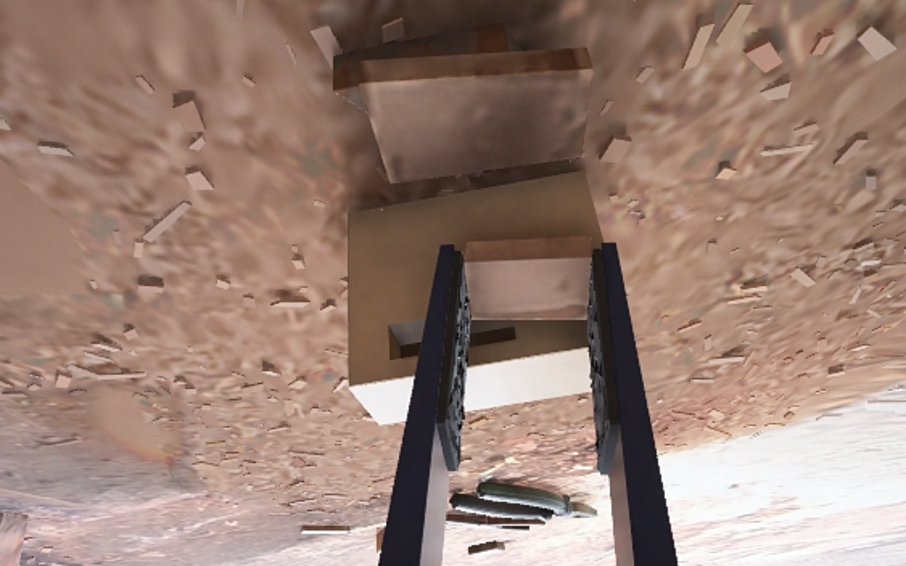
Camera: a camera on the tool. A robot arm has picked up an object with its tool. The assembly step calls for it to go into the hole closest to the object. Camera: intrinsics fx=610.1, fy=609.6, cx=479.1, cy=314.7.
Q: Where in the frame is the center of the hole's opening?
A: (450, 331)
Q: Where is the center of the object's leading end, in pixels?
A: (529, 311)
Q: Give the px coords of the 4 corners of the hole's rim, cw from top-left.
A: (388, 324), (510, 304), (516, 339), (389, 360)
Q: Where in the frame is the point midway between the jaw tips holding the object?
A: (527, 280)
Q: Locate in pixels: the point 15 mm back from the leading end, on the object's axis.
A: (524, 273)
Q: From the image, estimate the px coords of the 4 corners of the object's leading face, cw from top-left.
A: (474, 302), (586, 299), (587, 320), (471, 323)
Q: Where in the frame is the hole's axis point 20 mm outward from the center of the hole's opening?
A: (437, 297)
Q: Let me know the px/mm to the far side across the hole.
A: 2.9
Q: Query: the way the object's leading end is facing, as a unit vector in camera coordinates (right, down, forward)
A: [0.14, 0.67, 0.73]
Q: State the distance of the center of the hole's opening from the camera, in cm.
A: 18.2 cm
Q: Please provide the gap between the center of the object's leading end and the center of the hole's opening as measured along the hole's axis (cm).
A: 0.57 cm
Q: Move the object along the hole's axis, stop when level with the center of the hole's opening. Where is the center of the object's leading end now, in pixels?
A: (530, 320)
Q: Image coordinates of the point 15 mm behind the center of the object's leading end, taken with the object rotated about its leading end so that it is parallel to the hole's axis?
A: (525, 283)
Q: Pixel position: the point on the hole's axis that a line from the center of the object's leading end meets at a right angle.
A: (447, 322)
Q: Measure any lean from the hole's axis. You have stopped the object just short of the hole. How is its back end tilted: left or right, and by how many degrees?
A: Right, 3°
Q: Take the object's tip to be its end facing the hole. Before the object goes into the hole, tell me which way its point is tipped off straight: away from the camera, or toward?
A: Toward
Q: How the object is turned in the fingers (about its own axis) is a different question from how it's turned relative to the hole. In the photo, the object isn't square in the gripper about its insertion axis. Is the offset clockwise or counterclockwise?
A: Clockwise
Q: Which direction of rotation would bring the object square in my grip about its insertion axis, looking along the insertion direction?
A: Counterclockwise
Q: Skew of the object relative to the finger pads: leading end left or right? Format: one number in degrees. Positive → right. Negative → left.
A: 4
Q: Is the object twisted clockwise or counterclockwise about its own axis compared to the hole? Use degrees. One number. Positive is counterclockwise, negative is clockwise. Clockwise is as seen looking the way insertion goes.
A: -10
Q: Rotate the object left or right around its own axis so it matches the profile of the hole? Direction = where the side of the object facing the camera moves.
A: right
